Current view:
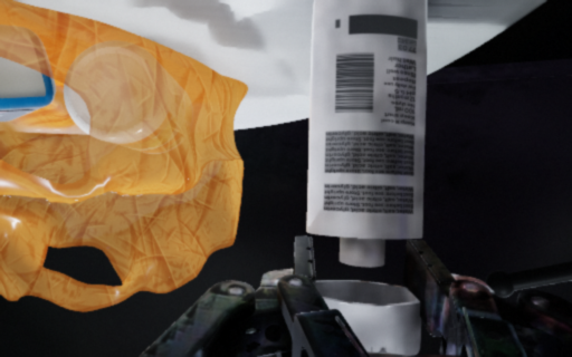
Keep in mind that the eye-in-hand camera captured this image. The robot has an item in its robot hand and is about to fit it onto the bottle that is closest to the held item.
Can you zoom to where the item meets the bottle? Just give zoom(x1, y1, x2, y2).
zoom(240, 147, 450, 357)
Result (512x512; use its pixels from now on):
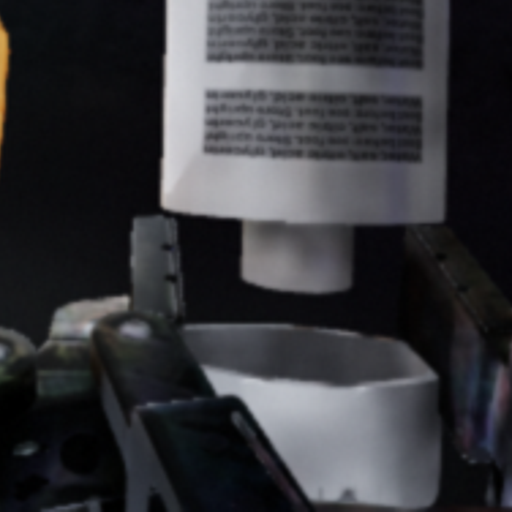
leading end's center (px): [296, 350]
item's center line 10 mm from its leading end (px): [293, 410]
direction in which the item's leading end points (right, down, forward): [0.05, -1.00, -0.03]
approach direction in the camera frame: [0.03, -1.00, 0.03]
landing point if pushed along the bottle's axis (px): [298, 282]
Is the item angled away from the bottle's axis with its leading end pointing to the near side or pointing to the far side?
near side
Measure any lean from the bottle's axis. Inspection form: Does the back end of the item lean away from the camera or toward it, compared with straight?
The back end leans 3° away from the camera.
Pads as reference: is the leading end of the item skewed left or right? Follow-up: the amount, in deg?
1° right
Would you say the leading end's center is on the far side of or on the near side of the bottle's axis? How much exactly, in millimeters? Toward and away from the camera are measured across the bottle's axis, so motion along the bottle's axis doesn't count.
Unclear from this view: probably between 6 mm to the near side and 5 mm to the far side. I'd look again from closer, or from another side.
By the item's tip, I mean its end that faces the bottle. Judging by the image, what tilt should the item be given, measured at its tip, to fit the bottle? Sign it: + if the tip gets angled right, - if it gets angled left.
-2°
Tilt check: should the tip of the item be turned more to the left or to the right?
left
